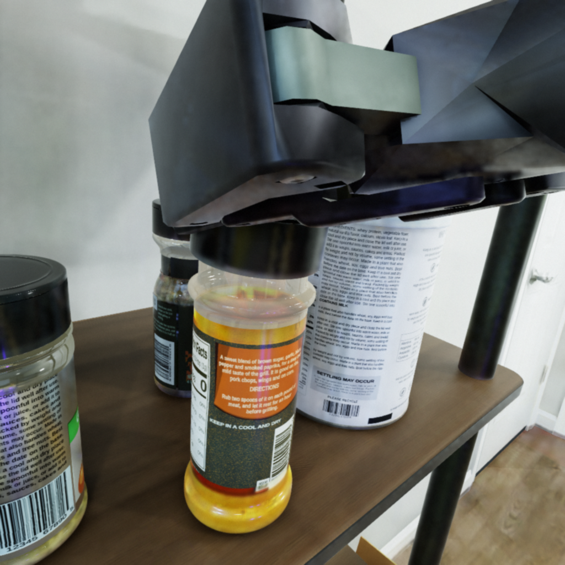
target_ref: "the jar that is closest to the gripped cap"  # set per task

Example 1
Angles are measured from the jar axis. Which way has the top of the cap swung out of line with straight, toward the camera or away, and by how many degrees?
Toward the camera, 3°
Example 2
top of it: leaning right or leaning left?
right
